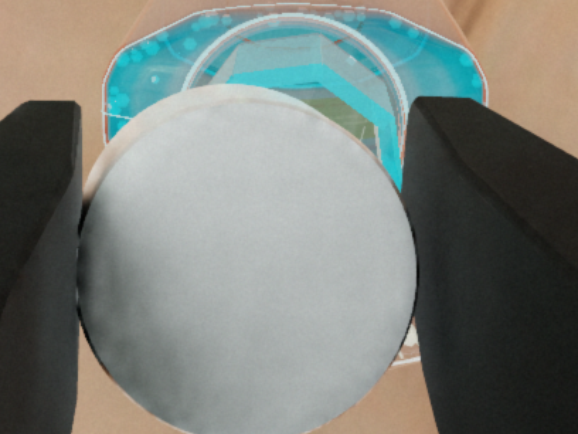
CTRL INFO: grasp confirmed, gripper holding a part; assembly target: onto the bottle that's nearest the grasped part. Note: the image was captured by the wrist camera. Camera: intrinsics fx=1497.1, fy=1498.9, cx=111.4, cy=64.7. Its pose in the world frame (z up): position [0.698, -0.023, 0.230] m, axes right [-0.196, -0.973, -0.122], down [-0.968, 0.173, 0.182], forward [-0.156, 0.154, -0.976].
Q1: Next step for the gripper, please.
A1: Swing the part's back end 5° to the left and 10° further from the camera, pivoting on its leading end. Move the part 4.3 mm to the right and 4.0 mm nearer to the camera. Then push it straight on.
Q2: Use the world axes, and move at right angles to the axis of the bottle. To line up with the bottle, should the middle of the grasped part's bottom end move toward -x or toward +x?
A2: +x
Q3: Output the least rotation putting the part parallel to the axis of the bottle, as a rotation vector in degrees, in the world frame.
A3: [-8, -9, 0]
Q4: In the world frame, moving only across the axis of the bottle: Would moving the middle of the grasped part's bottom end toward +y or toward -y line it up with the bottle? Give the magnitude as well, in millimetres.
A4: -y, 5.2 mm
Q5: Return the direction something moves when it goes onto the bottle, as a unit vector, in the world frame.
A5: [0.00, 0.00, -1.00]
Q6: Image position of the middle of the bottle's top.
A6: [292, 173]
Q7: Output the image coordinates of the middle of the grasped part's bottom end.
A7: [229, 237]
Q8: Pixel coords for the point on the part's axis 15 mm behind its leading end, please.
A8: [242, 266]
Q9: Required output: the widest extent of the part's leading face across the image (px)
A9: 308 px
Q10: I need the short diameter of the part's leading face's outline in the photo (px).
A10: 305 px
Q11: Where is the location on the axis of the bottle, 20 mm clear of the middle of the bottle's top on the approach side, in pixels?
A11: [290, 251]
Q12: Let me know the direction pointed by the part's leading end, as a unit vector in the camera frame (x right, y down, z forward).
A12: [0.02, -0.01, 1.00]
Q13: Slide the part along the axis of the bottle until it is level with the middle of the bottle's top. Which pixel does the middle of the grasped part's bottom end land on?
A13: [232, 216]
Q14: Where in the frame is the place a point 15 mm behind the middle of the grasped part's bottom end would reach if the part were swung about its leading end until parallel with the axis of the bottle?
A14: [219, 305]
